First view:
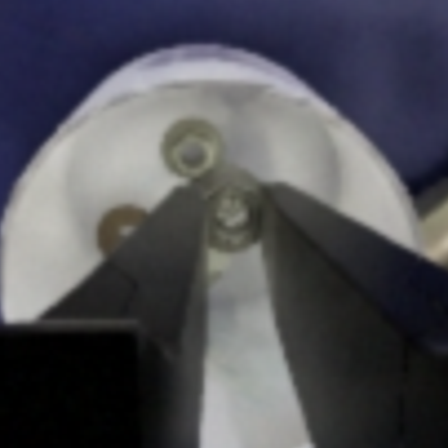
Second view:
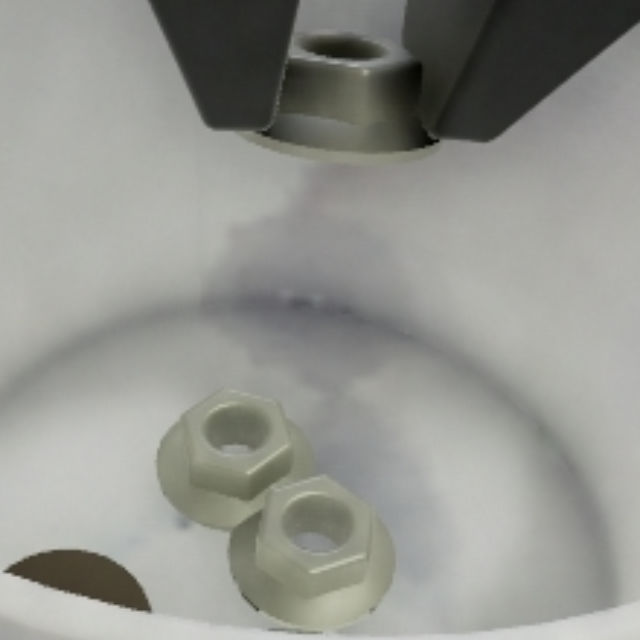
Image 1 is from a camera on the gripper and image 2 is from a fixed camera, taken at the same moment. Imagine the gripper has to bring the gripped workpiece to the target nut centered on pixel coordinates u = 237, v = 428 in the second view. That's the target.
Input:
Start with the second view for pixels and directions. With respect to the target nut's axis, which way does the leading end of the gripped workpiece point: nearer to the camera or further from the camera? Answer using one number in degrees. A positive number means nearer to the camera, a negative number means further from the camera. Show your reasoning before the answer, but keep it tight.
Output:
If it were straight, the gripped workpiece would be seen about 57° from end-on
It's seen about 71° from end-on
Its rear end leans 71 - 57 = 14° further from the camera, so its leading end points nearer to the camera
=> 14
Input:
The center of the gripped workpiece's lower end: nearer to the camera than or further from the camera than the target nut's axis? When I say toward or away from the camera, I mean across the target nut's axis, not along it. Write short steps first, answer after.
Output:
The second view: leading end at (336, 125), target nut at (237, 428)
The first view: leading end at (228, 208), target nut at (192, 156)
Let g be the gap along the axis, d the offset away from the second view's camera, and s the offset to the right in the second view
s ≈ 5.6 mm
In the second view it looks 20.0 mm out along the axis: 0.64 g + 0.77 d - 0.04 s = 20.0
In the first view it looks 8.7 mm out along the axis: 0.33 g - 0.93 d + 0.15 s = 8.7
Solving: g = 29.3 mm, d = 1.9 mm
=> further
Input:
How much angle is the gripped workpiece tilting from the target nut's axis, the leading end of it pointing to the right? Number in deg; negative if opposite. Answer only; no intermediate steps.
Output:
0
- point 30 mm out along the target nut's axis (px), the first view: (194, 215)
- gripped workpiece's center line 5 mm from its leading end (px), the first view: (232, 214)
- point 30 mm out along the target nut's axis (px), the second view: (246, 127)
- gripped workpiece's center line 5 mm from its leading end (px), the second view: (342, 52)
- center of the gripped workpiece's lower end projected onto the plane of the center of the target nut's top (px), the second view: (304, 416)
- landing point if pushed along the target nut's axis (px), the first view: (220, 151)
